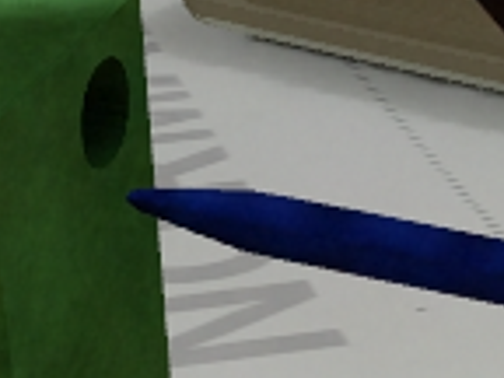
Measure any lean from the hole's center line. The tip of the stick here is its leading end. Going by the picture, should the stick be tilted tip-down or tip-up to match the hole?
tip-down
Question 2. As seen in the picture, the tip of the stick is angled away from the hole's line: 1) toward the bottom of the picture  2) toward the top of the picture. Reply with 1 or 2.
2
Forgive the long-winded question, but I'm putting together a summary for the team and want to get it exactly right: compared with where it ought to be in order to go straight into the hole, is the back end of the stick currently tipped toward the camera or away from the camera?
Away
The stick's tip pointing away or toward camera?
toward
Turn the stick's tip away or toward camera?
away
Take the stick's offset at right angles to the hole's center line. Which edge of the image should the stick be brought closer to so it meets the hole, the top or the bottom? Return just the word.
top
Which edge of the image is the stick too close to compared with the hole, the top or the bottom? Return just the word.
bottom
